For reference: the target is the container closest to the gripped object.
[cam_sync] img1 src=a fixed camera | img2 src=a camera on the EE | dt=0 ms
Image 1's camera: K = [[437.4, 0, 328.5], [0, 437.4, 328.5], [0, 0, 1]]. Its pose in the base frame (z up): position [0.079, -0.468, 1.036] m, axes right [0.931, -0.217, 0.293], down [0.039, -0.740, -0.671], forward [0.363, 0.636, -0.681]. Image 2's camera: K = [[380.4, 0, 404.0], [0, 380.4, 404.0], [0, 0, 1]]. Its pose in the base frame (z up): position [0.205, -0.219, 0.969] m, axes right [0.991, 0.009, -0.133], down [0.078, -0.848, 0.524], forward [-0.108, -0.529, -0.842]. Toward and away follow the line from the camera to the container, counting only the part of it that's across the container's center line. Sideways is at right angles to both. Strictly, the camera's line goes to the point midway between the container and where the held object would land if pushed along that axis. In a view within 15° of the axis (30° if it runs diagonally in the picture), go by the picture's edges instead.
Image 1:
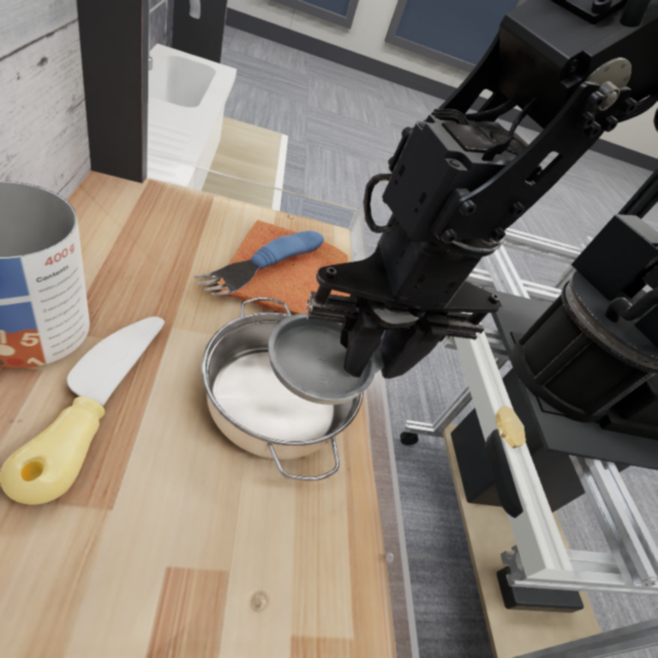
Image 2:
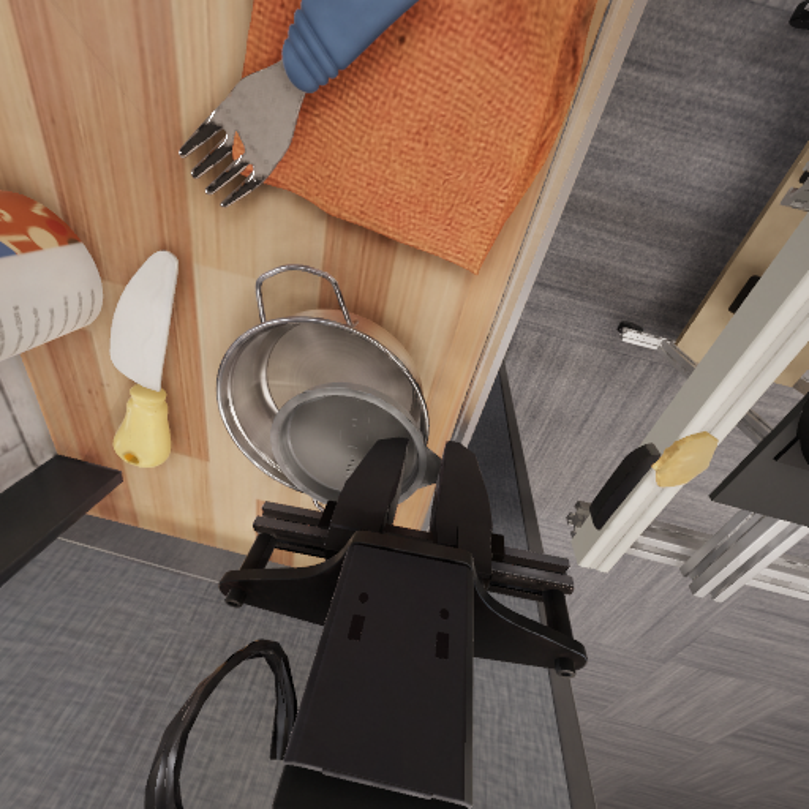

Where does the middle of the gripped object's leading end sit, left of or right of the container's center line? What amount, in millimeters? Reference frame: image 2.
right, 17 mm
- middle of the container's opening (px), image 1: (286, 370)
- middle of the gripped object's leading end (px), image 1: (319, 361)
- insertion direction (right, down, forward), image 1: [-0.29, 0.67, 0.68]
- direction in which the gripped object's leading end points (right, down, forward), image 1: [-0.29, 0.67, 0.68]
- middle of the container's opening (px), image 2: (320, 422)
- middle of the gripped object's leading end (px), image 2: (352, 444)
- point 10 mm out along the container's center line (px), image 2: (313, 435)
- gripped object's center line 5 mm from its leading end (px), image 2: (349, 451)
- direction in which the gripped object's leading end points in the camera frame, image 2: [0.14, -0.52, 0.84]
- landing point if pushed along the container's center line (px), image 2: (358, 429)
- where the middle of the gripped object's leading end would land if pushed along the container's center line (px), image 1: (314, 372)
